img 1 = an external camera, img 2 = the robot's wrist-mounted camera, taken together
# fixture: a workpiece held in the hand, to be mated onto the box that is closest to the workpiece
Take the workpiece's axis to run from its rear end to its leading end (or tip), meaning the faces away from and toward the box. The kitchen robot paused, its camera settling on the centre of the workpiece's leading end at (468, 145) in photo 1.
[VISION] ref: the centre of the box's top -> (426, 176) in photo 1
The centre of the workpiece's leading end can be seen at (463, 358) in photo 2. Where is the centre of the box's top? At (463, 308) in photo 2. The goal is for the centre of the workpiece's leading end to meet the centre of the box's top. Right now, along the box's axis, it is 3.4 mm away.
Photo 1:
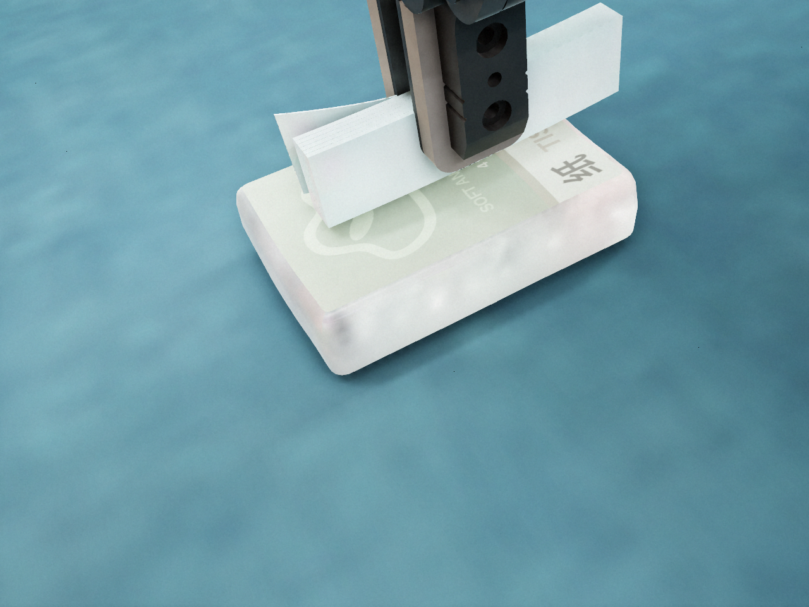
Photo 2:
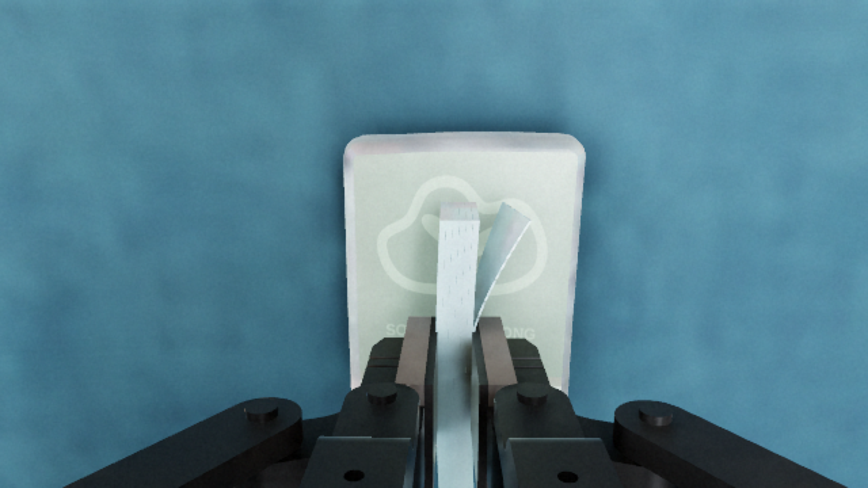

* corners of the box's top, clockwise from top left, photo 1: (237, 185), (506, 72), (632, 167), (320, 315)
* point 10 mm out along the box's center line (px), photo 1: (420, 139)
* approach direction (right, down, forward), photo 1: [0.15, 0.68, 0.72]
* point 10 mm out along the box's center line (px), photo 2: (466, 324)
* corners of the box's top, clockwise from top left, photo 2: (351, 150), (578, 150), (562, 447), (360, 448)
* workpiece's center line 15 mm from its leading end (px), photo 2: (465, 386)
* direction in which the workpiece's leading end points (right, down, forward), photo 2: [0.01, -0.25, 0.97]
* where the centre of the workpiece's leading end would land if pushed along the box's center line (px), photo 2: (462, 352)
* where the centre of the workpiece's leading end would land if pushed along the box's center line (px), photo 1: (469, 158)
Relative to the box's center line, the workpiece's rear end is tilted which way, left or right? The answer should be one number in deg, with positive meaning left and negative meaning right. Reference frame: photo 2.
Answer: +1
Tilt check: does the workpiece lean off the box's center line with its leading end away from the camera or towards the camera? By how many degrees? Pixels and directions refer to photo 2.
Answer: away, 1°
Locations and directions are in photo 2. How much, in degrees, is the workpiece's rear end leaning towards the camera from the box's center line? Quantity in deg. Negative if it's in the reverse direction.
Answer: +1
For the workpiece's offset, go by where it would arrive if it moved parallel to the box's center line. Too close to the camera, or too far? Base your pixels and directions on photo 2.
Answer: Too far.
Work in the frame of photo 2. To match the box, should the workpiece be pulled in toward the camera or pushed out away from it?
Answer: Pulled in
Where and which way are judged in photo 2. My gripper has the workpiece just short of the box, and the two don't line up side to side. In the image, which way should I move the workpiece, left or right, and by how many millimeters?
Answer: Right, 1.7 mm
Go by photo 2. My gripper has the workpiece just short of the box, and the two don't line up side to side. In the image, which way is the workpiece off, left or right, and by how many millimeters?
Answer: Left, 1.7 mm
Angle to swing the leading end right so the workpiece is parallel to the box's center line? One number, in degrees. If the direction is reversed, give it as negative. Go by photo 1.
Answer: 0
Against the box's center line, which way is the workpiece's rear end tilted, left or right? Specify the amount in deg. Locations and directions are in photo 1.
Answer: 0°
